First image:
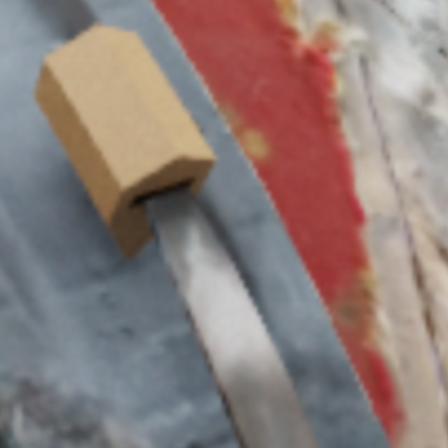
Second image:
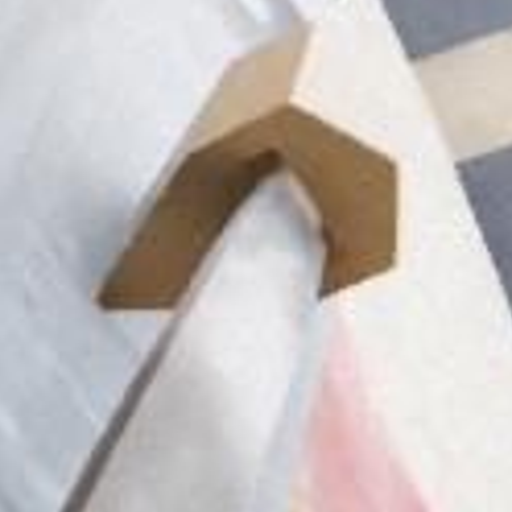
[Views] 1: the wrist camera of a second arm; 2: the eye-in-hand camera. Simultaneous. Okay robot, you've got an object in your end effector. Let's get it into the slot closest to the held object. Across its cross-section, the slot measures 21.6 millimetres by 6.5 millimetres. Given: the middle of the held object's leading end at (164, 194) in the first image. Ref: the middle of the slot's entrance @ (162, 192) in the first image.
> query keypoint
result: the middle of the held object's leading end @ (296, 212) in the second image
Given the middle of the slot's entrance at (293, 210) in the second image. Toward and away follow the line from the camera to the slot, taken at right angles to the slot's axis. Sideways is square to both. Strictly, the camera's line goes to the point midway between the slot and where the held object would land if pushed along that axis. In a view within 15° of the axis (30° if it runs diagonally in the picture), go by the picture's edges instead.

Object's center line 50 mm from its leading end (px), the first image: (240, 357)
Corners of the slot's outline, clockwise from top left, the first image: (133, 196), (196, 176), (189, 189), (127, 209)
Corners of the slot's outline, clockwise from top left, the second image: (237, 163), (274, 145), (347, 257), (311, 273)
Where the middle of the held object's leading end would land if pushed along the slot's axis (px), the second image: (297, 210)
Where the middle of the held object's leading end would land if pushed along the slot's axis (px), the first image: (163, 191)

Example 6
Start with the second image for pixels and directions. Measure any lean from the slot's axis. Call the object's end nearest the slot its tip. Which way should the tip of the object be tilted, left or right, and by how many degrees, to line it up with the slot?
Left, 5 degrees

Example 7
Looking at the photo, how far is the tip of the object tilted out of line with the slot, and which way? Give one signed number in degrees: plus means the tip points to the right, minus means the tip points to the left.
5°

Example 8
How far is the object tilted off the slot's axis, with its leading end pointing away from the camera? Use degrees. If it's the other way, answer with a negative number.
-4
